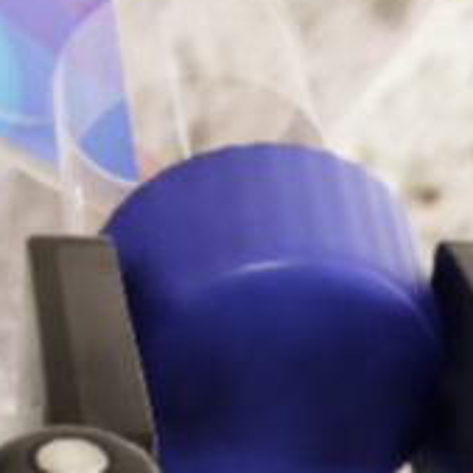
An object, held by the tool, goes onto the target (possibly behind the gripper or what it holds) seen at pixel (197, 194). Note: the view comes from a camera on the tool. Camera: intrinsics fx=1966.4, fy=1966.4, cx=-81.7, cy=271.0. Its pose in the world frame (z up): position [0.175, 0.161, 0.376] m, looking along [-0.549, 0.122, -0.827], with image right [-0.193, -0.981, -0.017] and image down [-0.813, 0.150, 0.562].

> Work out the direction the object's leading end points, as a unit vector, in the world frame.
[0.03, 0.00, -1.00]
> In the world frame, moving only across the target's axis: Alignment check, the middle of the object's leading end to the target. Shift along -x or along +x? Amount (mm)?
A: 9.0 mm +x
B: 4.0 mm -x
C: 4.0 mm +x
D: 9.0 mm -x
C
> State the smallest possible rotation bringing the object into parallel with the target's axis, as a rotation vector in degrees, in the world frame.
[0, 2, 0]
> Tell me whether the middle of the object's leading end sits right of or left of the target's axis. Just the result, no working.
right
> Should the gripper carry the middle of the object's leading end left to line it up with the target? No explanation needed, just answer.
yes
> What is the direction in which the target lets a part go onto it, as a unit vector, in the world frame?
[0.00, 0.00, -1.00]
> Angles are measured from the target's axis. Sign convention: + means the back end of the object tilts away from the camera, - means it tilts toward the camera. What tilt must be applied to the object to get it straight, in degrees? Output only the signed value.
-2
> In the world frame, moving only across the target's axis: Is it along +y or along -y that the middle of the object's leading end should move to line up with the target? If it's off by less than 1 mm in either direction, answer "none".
+y
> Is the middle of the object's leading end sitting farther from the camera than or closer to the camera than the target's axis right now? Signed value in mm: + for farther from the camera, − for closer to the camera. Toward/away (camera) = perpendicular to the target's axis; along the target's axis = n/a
4.2
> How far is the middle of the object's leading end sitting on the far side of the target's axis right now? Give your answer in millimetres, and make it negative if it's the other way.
4.2
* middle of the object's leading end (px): (251, 284)
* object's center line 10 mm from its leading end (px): (265, 351)
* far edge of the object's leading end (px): (276, 410)
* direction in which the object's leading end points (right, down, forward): [0.01, -0.59, 0.81]
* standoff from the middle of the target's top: 10.4 mm
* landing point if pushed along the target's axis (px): (238, 223)
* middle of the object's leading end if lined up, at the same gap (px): (209, 254)
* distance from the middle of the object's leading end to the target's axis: 5.3 mm
